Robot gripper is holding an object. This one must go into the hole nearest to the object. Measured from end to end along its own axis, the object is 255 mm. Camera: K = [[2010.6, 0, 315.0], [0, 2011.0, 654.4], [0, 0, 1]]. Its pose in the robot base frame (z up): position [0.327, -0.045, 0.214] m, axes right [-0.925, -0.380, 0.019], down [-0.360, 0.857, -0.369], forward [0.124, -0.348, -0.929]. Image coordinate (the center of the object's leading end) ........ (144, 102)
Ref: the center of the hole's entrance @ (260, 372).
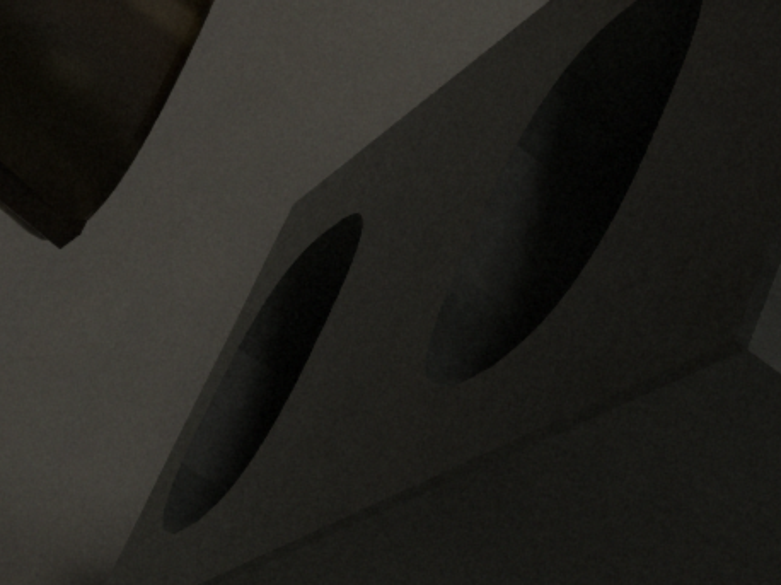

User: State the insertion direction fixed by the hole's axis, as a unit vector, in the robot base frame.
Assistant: [-0.88, 0.00, -0.47]
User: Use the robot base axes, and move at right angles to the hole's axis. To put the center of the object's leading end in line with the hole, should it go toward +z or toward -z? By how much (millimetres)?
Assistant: -z, 14.6 mm
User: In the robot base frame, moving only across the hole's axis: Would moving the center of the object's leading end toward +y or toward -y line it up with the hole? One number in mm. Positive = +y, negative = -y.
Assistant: 8.1
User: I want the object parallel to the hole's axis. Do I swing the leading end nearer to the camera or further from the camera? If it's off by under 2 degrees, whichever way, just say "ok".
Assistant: Nearer
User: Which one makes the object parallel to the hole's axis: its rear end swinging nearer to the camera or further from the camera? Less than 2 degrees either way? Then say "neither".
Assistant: Further
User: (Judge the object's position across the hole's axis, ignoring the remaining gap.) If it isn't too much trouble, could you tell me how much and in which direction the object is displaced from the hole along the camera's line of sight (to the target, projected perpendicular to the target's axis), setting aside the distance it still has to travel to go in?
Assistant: 10.3 mm toward the camera
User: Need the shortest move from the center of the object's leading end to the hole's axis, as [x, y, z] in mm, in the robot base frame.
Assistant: [7.8, 8.1, -14.6]
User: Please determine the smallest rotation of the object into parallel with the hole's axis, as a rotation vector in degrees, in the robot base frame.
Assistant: [1, 4, -1]
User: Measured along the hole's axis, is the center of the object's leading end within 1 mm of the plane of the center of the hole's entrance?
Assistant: No
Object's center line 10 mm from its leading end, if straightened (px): (52, 38)
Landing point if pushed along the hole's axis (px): (366, 257)
